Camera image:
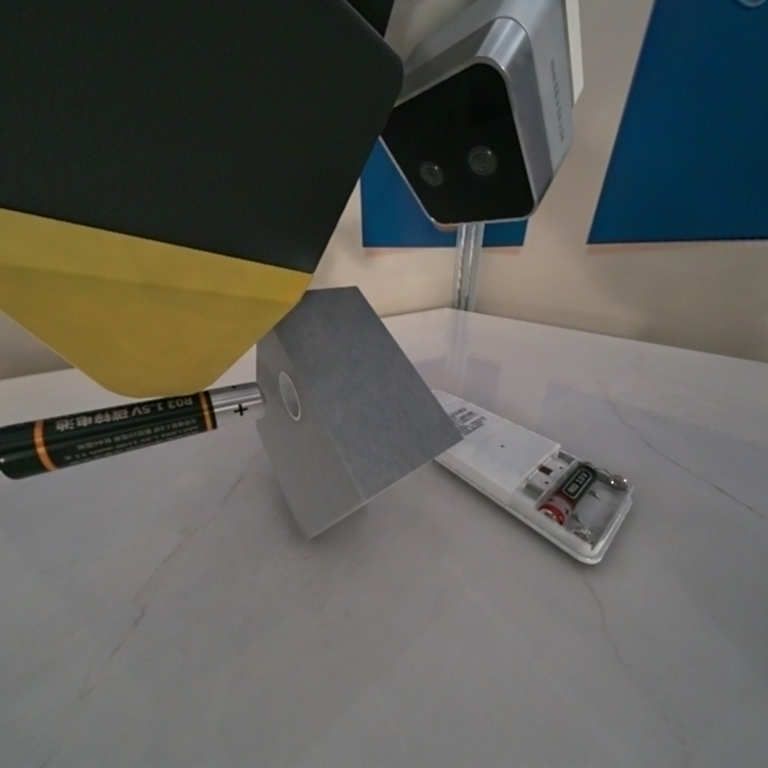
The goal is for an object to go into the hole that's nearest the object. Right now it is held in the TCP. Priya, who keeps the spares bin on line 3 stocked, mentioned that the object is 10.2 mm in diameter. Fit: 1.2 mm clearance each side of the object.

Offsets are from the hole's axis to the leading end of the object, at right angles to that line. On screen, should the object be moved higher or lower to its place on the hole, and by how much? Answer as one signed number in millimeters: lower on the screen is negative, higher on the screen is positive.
-1.5 mm

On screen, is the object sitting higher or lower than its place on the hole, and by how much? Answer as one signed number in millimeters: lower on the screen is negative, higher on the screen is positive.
+1.5 mm

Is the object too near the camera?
No

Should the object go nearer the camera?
Yes

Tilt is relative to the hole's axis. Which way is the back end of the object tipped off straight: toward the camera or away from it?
The back end is tipped toward the camera.

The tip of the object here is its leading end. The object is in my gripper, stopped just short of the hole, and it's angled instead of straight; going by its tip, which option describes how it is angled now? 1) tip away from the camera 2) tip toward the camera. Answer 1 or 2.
1

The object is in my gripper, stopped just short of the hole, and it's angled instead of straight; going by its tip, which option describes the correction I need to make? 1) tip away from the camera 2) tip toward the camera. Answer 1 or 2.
2

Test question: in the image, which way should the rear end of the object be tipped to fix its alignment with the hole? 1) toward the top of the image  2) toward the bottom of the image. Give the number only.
2

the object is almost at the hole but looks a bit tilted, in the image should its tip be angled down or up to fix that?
its tip should be angled up.
